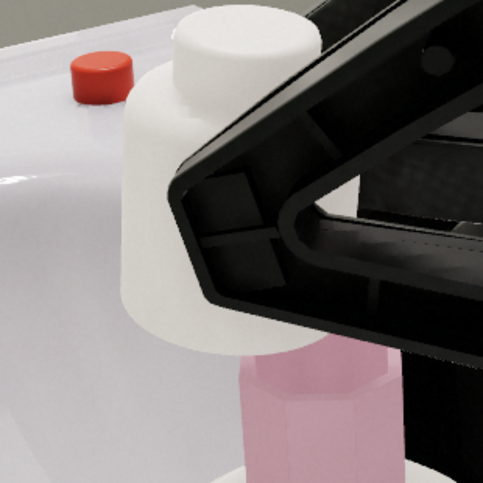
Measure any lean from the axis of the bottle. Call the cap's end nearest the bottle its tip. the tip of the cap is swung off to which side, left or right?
left

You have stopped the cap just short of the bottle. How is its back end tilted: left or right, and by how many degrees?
Right, 6°

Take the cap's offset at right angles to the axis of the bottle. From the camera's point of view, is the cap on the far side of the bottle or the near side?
The near side

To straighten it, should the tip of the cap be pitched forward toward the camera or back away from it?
The tip should be pitched forward toward the camera.

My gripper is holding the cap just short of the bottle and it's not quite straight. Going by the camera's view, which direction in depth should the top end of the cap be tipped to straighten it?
Away from the camera

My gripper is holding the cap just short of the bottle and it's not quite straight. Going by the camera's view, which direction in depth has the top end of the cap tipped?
Toward the camera

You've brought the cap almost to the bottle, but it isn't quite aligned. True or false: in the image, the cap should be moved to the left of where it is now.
False

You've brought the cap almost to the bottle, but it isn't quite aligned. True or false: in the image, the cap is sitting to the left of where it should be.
True
